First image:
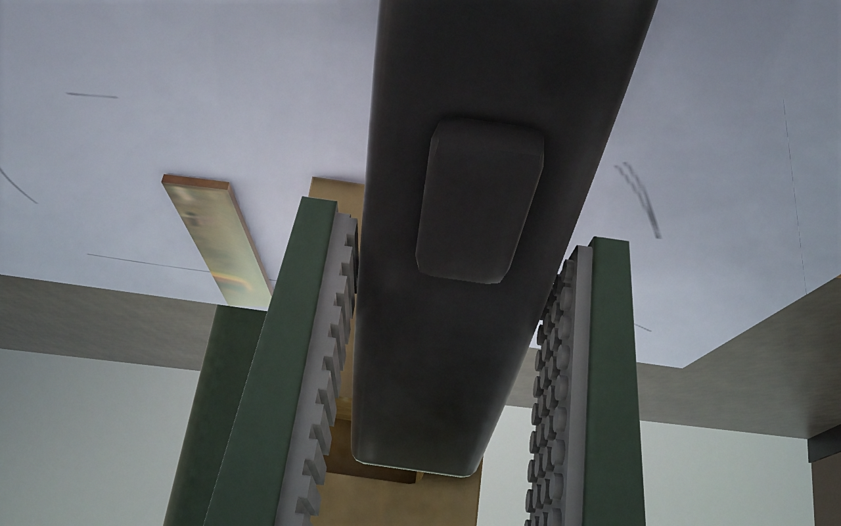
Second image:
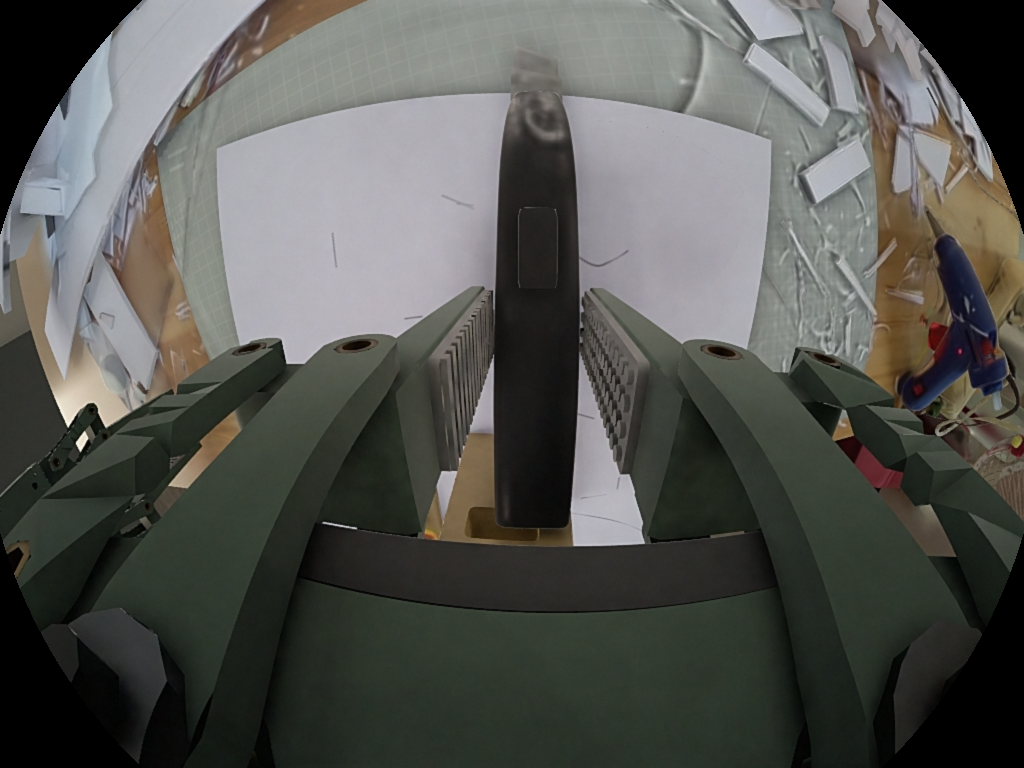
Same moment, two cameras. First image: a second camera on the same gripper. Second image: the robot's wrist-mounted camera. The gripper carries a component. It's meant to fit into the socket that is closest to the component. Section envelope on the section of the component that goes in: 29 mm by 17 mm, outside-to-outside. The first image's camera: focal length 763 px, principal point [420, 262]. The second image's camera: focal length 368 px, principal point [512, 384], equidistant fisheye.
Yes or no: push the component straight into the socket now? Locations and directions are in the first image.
No. Swing the component's tail end 12.0° down in the image, pivoting on its leading end. Move the component 11.9 mm left. Then slide it straight in.
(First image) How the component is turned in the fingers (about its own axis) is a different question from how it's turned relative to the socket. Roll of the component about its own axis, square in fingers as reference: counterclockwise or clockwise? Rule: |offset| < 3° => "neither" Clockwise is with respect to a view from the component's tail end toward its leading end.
neither
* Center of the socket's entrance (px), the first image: [364, 438]
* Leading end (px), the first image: [416, 437]
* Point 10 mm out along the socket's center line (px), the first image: [365, 431]
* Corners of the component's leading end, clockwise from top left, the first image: [361, 395], [479, 412], [474, 481], [350, 463]
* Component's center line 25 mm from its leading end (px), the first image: [425, 393]
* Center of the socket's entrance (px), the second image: [502, 523]
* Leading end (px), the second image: [532, 517]
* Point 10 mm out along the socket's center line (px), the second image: [502, 506]
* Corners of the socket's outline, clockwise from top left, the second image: [469, 506], [539, 509], [539, 541], [463, 537]
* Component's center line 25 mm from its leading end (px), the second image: [534, 463]
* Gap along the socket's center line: 2.5 mm
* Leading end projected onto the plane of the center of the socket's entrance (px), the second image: [532, 522]
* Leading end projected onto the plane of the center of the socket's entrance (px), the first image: [415, 438]
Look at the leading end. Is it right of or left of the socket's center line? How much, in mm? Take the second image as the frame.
11.9 mm right
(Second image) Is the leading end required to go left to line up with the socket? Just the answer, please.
Yes
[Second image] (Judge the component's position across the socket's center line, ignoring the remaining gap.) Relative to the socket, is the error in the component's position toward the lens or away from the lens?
Away from the lens
